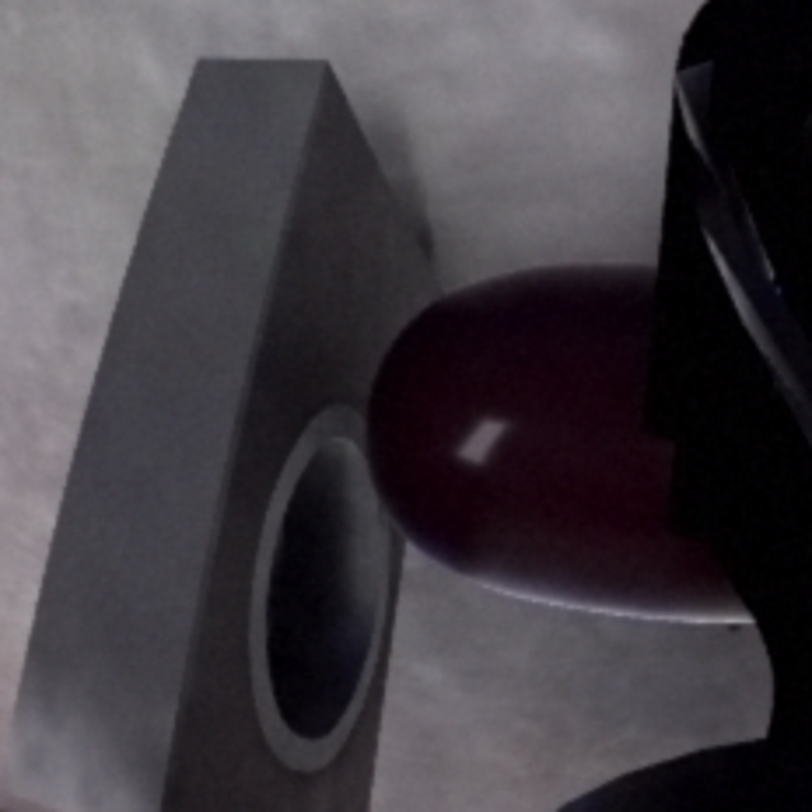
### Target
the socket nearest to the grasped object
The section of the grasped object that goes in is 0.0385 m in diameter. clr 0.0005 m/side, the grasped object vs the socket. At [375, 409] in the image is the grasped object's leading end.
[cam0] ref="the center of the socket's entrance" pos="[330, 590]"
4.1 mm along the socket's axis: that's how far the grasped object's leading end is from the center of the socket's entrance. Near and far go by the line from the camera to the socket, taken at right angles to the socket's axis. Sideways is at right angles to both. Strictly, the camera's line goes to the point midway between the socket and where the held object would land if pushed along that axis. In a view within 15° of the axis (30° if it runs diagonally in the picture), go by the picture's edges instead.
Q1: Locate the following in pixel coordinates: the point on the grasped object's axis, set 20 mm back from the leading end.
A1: [531, 434]
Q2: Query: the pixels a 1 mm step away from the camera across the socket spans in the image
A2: 2.8
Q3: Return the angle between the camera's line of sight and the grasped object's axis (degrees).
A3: 72
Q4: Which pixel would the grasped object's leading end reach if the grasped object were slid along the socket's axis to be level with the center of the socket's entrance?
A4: [344, 406]
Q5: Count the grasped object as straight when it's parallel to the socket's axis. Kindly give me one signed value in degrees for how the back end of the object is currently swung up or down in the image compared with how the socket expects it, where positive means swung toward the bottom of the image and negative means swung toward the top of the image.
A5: +4°
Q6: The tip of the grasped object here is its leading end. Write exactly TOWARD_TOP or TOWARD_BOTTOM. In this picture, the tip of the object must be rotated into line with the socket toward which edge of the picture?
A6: TOWARD_BOTTOM
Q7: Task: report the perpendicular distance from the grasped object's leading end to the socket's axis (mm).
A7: 23.7
